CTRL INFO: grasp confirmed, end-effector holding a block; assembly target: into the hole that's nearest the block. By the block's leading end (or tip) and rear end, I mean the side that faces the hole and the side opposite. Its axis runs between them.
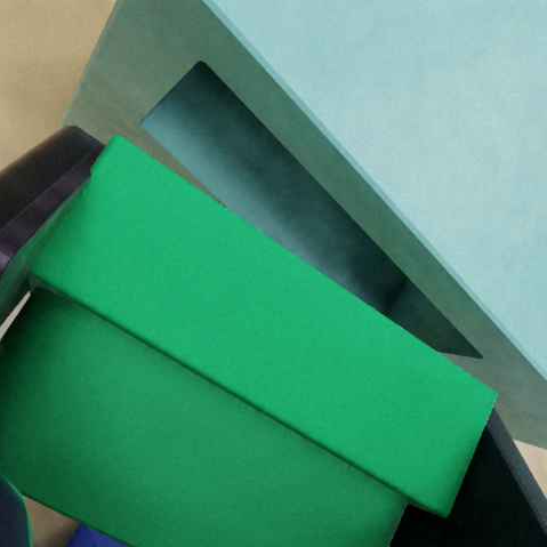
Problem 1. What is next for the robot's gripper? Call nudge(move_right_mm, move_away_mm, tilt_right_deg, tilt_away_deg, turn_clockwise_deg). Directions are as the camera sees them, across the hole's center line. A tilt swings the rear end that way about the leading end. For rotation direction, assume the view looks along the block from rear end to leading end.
nudge(-2.1, 10.2, -8, 1, 8)
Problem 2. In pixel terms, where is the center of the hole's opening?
(304, 236)
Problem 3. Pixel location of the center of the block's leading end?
(281, 289)
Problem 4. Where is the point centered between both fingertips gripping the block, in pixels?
(256, 311)
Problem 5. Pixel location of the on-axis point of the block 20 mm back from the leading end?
(218, 404)
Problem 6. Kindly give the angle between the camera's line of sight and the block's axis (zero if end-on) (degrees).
73 deg
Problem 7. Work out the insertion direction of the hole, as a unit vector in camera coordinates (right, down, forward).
[0.58, -0.77, 0.25]
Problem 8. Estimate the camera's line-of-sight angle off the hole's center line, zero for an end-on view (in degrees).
68 deg
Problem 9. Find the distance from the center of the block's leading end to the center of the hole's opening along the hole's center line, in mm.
13.4 mm
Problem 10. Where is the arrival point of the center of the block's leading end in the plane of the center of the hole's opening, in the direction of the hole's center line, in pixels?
(329, 224)
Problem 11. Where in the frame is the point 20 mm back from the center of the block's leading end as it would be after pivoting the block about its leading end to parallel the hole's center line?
(203, 394)
